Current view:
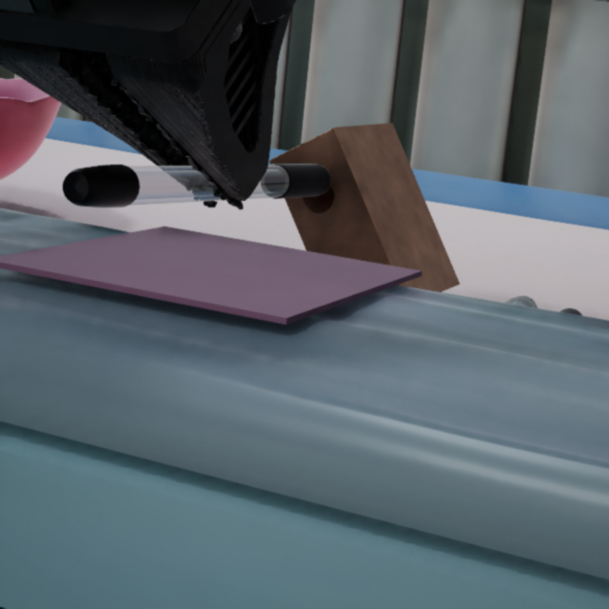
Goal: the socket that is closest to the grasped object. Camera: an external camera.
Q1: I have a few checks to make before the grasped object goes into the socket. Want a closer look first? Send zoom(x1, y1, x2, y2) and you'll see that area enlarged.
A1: zoom(250, 120, 360, 230)
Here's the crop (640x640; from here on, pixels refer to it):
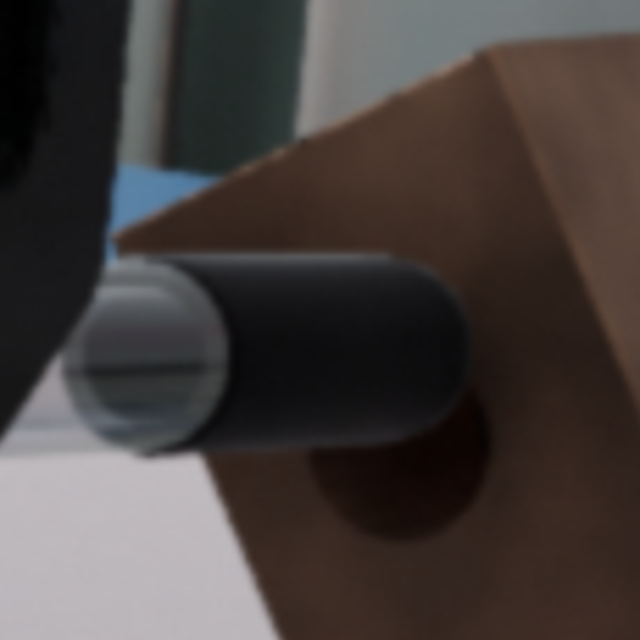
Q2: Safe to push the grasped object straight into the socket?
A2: Not yet. Swing the grasped object's back end 3 degrees down in the image, pivoting on its leading end. Move the grasped object 5 mm down in the image and 2 mm away from the camera. Then slide it straight in.
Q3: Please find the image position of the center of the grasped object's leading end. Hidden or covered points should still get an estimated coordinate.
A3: [400, 348]
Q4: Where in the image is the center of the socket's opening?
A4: [397, 442]
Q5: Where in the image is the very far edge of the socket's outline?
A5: [307, 456]
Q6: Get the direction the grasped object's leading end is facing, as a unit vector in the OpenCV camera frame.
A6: [0.43, -0.09, 0.90]
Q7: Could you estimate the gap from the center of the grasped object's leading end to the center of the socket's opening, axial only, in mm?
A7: 1 mm
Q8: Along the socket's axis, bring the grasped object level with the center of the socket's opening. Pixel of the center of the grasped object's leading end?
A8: [409, 347]
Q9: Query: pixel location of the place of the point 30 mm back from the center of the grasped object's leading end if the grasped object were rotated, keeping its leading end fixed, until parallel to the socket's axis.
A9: [131, 389]
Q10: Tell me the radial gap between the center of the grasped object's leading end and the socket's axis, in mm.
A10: 5 mm
